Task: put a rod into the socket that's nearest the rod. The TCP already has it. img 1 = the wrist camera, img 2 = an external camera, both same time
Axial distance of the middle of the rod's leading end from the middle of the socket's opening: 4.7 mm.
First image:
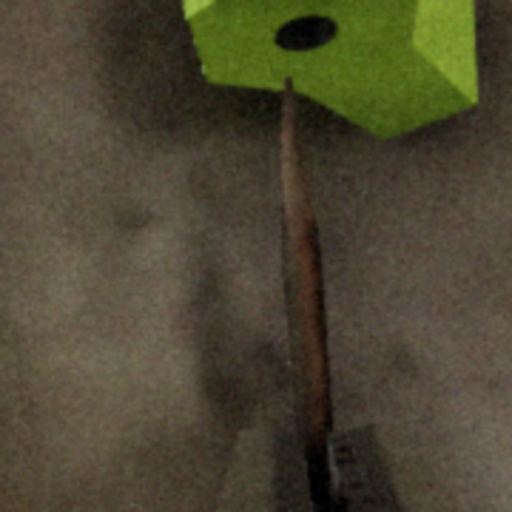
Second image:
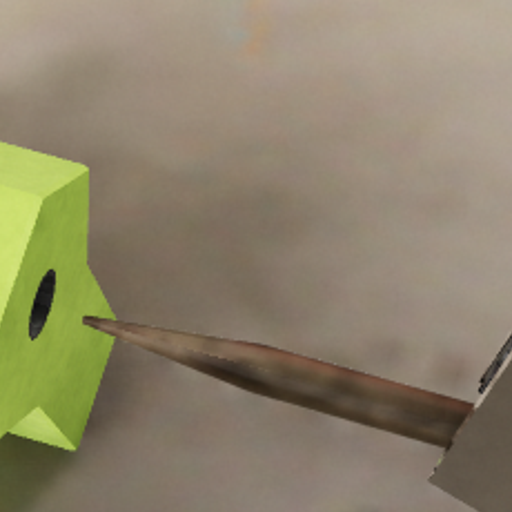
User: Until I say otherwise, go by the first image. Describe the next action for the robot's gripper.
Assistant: Shift the rod 2.2 mm to the right and 2.0 mm further from the camera. Then guide it straight in.
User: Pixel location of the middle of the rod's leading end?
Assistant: (287, 79)
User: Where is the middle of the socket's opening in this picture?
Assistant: (305, 34)
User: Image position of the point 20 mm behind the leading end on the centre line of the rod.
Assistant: (303, 290)
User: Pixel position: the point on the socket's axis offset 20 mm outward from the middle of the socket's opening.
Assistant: (322, 245)
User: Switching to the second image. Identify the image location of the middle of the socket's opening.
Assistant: (42, 304)
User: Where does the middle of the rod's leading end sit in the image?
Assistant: (83, 319)
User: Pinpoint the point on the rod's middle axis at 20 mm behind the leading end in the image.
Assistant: (302, 381)
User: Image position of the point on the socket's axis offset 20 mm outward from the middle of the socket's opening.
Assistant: (258, 365)
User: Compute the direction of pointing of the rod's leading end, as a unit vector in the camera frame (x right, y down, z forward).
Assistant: [-0.95, -0.26, 0.17]
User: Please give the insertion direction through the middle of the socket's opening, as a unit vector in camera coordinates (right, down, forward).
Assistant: [-0.95, -0.26, 0.16]
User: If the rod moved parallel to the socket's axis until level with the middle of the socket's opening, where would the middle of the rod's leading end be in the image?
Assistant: (33, 305)
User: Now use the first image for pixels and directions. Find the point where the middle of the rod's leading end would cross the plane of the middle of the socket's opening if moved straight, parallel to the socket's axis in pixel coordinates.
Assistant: (283, 26)
